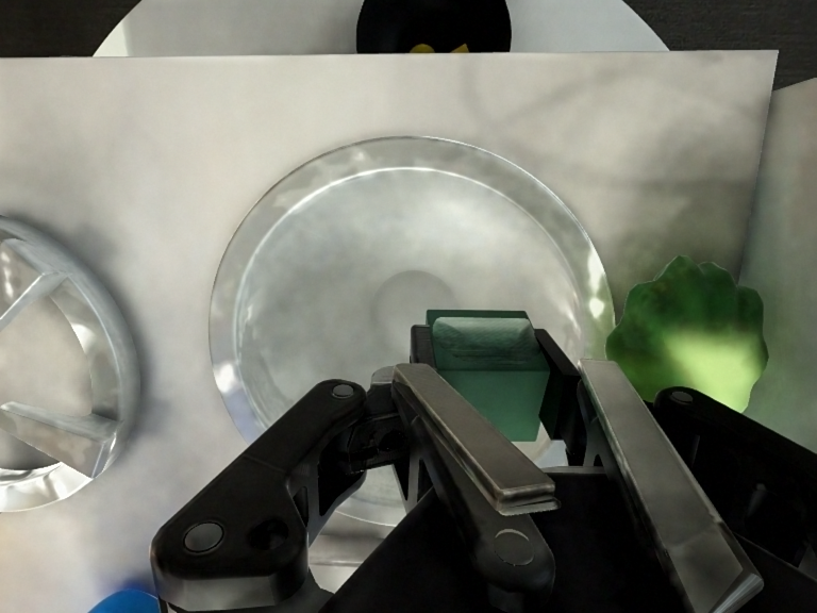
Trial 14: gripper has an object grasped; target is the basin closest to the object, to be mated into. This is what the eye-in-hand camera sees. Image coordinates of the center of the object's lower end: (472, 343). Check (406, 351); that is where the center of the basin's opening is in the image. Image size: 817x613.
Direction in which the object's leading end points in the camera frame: [-0.02, -0.50, 0.86]
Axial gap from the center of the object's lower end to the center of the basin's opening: 0.007 m
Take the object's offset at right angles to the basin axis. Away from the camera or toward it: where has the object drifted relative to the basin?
Toward it
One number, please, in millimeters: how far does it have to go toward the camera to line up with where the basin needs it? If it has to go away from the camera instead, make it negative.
-6 mm
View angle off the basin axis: 19 degrees
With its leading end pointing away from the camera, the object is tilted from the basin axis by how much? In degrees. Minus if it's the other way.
-17
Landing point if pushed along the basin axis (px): (470, 338)
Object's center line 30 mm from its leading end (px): (484, 395)
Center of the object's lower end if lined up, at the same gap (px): (404, 357)
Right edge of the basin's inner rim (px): (586, 354)
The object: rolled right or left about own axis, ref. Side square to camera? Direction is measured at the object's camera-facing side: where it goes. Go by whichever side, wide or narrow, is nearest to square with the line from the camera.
Right
